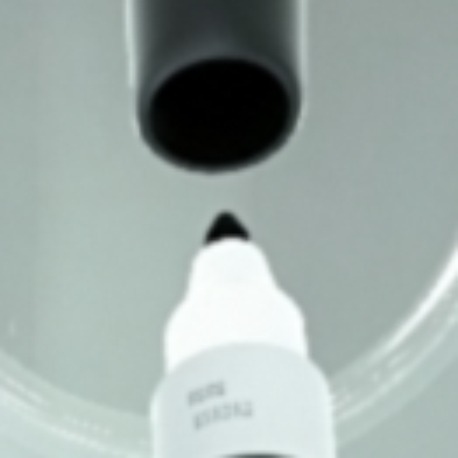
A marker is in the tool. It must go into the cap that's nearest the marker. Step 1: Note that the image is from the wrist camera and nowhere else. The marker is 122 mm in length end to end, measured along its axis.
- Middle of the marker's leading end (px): (225, 216)
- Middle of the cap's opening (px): (218, 113)
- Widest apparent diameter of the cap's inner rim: 143 px
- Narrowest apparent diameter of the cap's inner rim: 108 px
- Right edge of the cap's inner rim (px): (290, 107)
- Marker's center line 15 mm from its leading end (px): (234, 330)
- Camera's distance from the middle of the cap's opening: 23.6 cm
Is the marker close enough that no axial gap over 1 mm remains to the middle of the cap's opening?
No
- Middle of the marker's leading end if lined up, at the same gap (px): (221, 184)
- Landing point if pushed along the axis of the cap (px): (222, 146)
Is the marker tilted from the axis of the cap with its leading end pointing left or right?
Left
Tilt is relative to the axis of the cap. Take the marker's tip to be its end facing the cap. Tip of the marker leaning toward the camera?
No
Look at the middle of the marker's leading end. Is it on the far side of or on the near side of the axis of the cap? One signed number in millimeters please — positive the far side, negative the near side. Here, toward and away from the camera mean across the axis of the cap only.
4.1
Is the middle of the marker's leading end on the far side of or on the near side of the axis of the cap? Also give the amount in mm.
Far side, 4.1 mm
